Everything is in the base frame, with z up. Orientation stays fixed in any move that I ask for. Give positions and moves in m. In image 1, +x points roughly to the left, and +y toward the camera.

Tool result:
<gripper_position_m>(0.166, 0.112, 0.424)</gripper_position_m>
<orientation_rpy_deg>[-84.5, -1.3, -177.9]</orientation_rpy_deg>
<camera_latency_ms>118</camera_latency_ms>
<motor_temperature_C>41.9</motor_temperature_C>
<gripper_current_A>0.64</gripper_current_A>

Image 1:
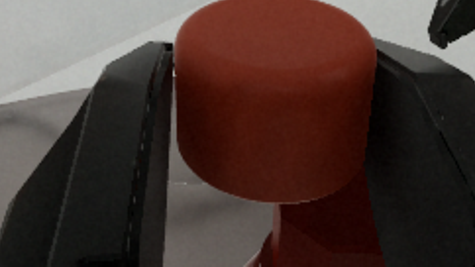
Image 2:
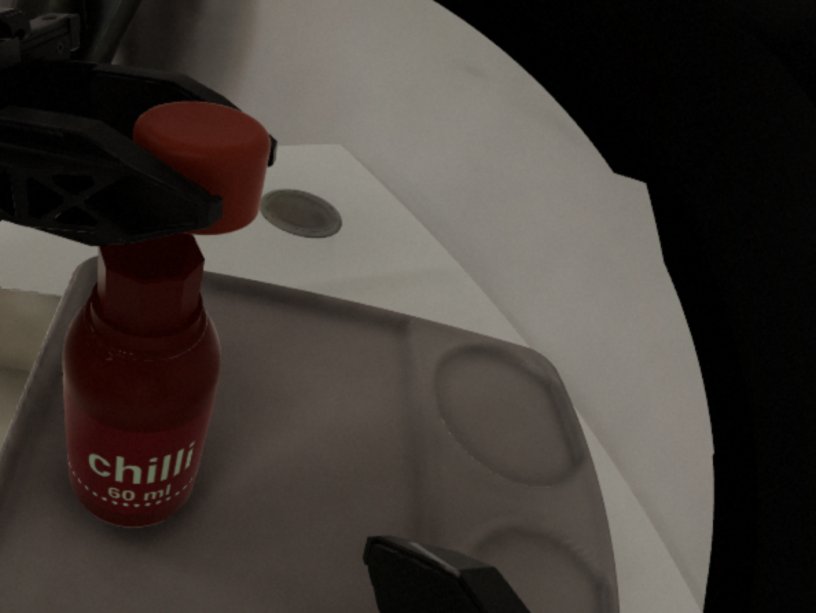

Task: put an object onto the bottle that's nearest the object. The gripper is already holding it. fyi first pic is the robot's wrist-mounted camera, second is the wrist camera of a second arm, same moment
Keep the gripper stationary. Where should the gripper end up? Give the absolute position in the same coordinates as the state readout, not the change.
(0.166, 0.112, 0.424)
